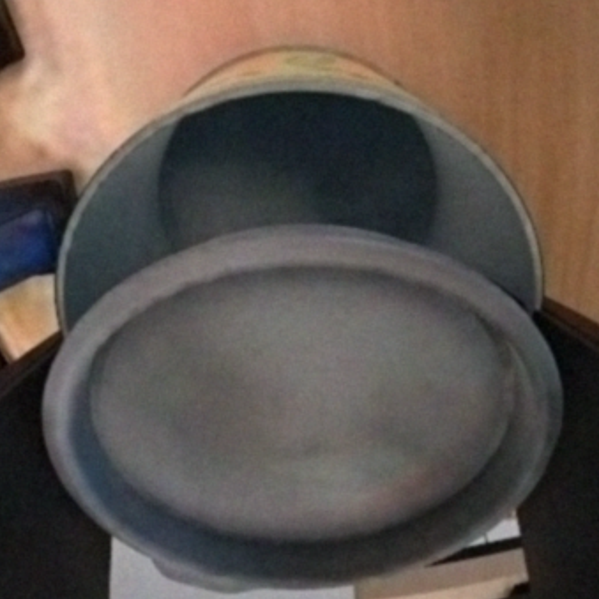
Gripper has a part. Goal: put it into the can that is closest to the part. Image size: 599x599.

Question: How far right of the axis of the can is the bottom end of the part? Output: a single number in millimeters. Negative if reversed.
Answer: +0.1
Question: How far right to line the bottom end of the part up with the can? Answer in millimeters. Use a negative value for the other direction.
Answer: -0.1
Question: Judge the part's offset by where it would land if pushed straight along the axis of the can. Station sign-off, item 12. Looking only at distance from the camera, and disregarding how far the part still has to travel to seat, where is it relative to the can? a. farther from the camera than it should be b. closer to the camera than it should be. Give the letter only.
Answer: a
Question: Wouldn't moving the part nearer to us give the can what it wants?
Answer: Yes
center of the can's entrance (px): (300,346)
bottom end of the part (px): (303,429)
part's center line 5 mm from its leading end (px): (304,457)
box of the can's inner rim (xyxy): [64, 95, 536, 485]
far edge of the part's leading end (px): (305,536)
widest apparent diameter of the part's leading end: 427 px
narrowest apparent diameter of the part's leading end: 312 px
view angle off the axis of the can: 38.6 degrees
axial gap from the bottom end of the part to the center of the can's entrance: 3.2 mm
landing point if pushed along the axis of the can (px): (302,412)
